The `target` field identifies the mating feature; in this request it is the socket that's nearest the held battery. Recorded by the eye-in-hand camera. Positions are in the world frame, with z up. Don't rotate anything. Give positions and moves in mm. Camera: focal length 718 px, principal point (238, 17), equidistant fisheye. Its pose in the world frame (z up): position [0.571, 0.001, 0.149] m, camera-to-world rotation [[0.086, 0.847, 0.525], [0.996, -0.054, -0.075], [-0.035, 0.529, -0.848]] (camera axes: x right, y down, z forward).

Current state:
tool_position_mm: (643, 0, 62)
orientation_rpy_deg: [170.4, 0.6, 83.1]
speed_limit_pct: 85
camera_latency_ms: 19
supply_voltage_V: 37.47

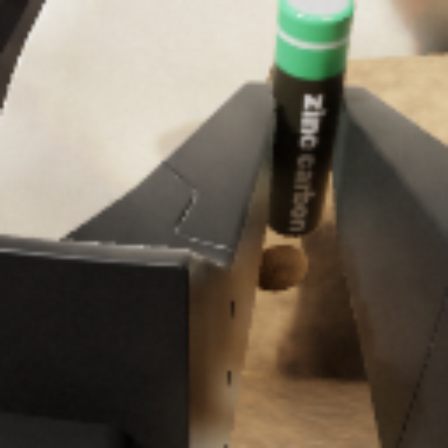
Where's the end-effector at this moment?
(643, 0, 62)
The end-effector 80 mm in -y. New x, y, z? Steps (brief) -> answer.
Now at (643, 0, 62)
Move by (0, -80, 0)
x: 643 + 0 = 643
y: 0 - 80 = -80
z: 62 + 0 = 62
Answer: (643, -80, 62)
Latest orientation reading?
[170.4, 0.6, 83.1]
